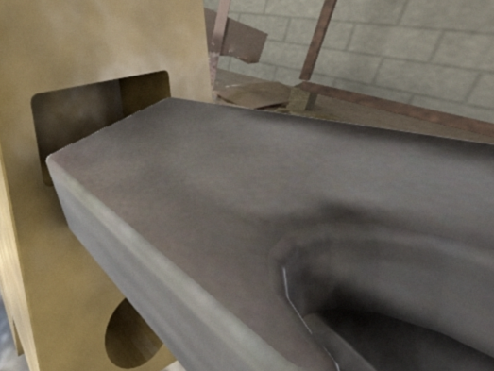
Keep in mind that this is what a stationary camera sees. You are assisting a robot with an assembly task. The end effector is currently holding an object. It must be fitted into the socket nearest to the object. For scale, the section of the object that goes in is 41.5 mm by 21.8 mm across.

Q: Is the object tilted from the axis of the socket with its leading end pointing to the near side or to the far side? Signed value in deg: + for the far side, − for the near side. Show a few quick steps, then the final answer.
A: If it were straight, the object would be seen about 35° from end-on
It's seen about 38° from end-on
Its tail end leans 38 - 35 = 3° to the far side, so its leading end points to the near side
Answer: -3
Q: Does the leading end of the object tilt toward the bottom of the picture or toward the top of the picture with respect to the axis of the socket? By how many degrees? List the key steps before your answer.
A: Leading end at (117, 159)
50 mm back along its center line: (344, 271)
If it were straight, that would be at (343, 247)
The difference has a component of 24.2 px toward the bottom of the picture
At about 8.23 px/mm, that's 24.2 / 8.23 = 2.9 mm
Its tail end leans asin(2.9 / 50) = 3° that way, so its leading end points toward the top of the picture
Answer: up, 3 degrees
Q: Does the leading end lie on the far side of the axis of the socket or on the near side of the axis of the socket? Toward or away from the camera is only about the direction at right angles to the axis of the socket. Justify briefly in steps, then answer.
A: Leading end at (117, 159), socket at (111, 124)
Gap along the axis ≈ 1.3 mm
Pushed straight in, it lands at (114, 158)
Its miss has a component of 12.7 px to the far side
Scale that way ≈ 3.04 px/mm
Offset = 12.7 / 3.04 = 4.2 mm
Answer: far side
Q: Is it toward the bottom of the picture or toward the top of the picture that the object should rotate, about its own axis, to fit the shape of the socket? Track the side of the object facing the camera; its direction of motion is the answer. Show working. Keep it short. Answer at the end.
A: Across its leading end, its midline runs from (55, 193) to (170, 129)
Matched to the socket, that would run from (51, 178) to (172, 142)
So it's rolled about 12° toward the bottom of the picture
Answer: up
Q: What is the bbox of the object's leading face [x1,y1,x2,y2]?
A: [41, 96, 178, 227]
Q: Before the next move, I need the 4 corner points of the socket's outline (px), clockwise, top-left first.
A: (28, 95), (167, 69), (176, 147), (44, 188)
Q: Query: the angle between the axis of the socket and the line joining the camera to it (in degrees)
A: 32 degrees
